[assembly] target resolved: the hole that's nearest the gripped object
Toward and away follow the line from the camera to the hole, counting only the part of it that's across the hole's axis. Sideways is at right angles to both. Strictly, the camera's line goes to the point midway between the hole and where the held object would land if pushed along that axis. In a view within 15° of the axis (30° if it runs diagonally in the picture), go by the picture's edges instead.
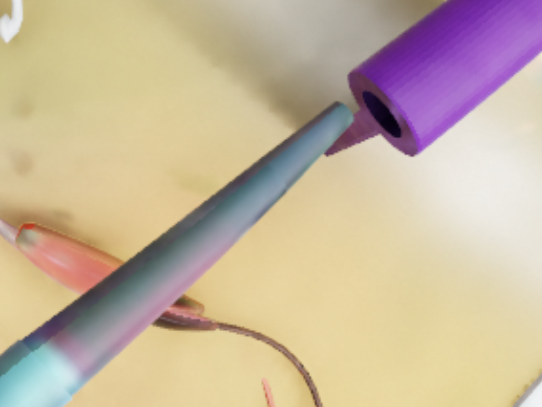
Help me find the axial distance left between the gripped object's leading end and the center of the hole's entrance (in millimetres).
4.1 mm
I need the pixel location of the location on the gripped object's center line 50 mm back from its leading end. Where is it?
(146, 284)
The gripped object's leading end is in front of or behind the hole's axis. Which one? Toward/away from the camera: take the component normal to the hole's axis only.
Behind
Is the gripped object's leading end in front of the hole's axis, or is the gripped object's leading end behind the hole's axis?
Behind
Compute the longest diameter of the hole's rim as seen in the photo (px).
59 px
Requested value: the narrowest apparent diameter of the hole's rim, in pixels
17 px
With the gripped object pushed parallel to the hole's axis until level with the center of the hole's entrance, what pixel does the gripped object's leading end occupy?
(359, 99)
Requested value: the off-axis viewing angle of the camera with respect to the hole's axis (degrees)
73.5°
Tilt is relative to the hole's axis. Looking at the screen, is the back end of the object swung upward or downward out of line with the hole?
downward
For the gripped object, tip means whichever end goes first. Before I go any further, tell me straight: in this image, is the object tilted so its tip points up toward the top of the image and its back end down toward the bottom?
Yes
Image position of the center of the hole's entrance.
(381, 114)
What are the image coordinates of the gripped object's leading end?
(343, 112)
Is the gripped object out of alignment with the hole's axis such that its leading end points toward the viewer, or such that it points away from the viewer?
Away
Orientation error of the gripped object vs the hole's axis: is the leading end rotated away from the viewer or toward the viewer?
Away
